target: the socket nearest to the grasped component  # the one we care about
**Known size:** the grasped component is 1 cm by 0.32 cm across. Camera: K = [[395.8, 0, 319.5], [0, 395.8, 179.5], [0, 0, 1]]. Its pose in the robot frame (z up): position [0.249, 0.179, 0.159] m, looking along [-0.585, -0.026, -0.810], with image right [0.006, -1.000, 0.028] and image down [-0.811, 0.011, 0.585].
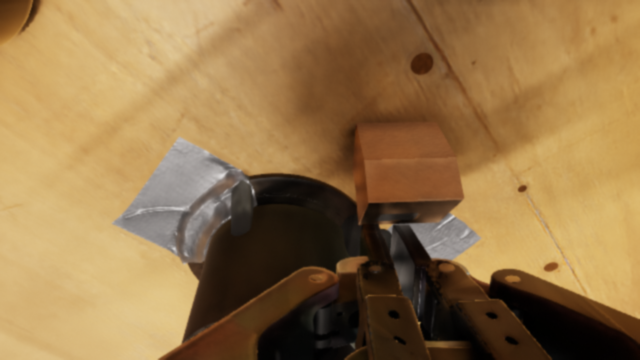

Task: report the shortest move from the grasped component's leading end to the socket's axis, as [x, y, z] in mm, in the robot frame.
[9.7, -5.5, 5.8]

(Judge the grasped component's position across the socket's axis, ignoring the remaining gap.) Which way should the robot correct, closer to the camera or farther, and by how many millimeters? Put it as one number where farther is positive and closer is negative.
-9.9 mm

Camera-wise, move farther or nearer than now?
Nearer

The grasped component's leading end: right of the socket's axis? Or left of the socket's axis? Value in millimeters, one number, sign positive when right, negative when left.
-7.7

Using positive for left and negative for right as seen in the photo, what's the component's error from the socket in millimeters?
+7.7 mm

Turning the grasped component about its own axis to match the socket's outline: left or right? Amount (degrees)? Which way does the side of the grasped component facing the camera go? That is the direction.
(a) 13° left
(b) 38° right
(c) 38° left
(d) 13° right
a

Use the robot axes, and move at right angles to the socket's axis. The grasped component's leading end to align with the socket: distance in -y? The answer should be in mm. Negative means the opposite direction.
5.5
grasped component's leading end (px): (380, 229)
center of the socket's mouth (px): (397, 217)
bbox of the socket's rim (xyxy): [377, 213, 419, 221]
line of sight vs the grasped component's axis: 76°
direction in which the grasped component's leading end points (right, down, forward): [0.01, -0.93, 0.37]
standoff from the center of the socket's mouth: 1.9 mm
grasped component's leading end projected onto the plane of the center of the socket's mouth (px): (380, 225)
